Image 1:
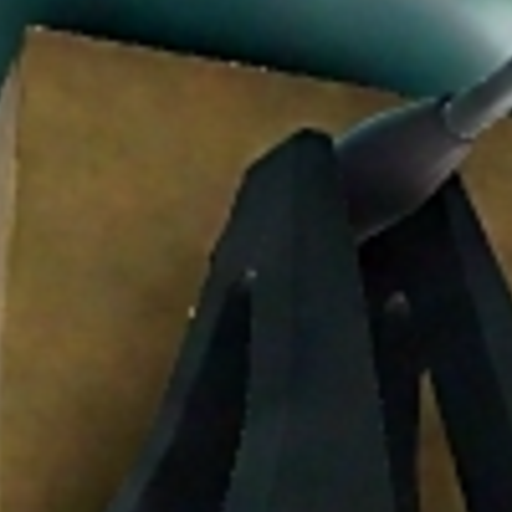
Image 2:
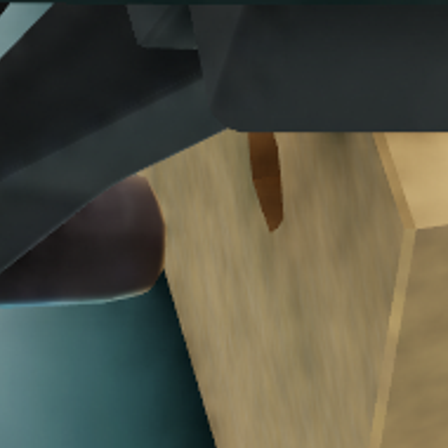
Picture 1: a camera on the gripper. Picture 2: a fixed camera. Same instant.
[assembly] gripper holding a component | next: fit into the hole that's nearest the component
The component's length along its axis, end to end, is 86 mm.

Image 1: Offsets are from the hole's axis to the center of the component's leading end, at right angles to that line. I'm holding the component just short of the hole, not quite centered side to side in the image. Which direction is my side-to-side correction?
Rightward.
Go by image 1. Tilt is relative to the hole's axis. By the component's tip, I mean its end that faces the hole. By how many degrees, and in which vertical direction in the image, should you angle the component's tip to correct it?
7.5° down
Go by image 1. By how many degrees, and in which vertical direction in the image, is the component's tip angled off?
7.5° up
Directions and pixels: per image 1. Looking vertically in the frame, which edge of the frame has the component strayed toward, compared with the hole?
The top edge
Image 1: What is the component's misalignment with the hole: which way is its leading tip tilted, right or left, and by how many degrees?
Left, 2.4 degrees
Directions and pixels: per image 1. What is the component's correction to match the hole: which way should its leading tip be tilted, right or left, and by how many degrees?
Right, 2.4 degrees
